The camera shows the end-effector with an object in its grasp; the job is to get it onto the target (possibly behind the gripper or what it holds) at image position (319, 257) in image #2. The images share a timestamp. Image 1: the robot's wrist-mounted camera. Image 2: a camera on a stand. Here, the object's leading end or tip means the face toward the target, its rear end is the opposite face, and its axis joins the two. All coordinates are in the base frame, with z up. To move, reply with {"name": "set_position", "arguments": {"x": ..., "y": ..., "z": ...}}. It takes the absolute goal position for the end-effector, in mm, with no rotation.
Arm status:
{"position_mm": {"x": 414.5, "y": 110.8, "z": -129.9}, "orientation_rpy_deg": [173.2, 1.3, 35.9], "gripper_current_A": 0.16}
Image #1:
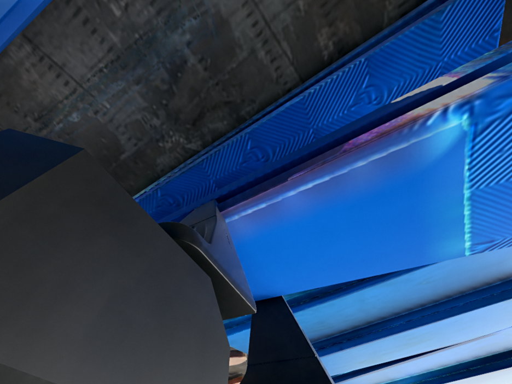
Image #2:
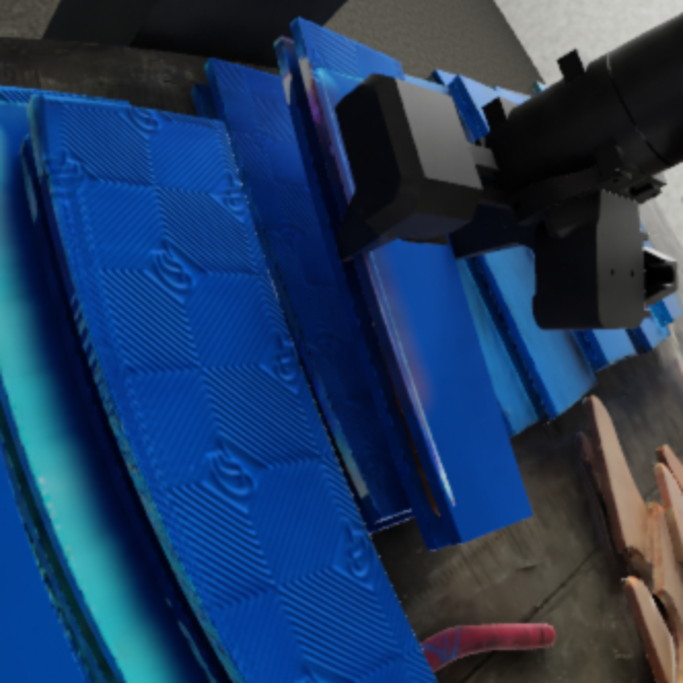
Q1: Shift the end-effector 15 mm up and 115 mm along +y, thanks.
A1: {"name": "set_position", "arguments": {"x": 414.5, "y": 225.8, "z": -114.9}}
